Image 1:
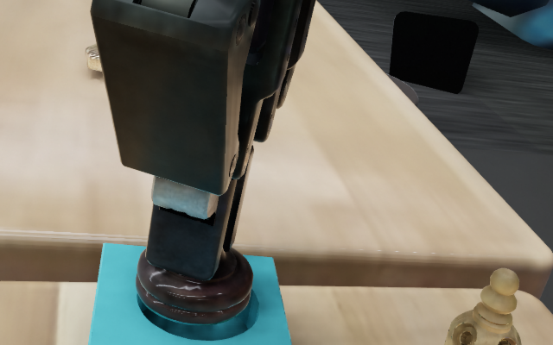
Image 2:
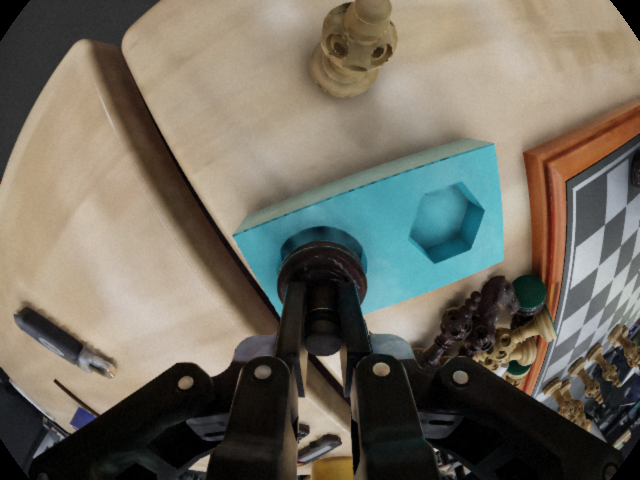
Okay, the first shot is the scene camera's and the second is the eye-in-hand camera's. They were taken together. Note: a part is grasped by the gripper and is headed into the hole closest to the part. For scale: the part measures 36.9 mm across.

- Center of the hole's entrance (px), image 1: (198, 300)
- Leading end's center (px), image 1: (192, 291)
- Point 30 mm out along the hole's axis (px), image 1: (212, 220)
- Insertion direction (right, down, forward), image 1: [-0.18, 0.88, 0.43]
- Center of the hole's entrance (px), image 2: (321, 269)
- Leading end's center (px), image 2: (321, 277)
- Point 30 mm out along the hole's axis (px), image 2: (322, 316)
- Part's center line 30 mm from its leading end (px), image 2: (322, 326)
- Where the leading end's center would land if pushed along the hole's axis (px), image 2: (321, 274)
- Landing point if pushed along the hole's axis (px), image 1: (191, 297)

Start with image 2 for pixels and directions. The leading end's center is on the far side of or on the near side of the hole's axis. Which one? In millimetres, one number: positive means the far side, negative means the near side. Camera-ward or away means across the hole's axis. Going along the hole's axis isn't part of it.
2.5

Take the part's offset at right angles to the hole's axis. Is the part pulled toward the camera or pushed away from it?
pushed
